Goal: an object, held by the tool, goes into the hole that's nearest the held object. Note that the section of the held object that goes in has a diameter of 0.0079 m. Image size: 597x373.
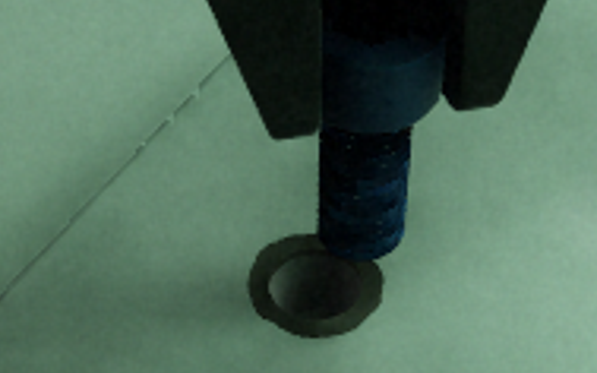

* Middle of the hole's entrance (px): [316, 283]
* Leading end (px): [360, 232]
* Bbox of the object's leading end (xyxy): [317, 199, 403, 265]
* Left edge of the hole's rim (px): [268, 283]
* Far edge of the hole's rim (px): [317, 248]
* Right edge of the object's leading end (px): [404, 233]
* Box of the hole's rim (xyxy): [268, 248, 362, 320]
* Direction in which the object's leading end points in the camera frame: [-0.18, 0.63, 0.76]
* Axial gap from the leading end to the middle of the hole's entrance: 8.3 mm
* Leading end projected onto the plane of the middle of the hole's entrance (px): [359, 287]
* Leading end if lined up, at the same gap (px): [316, 228]
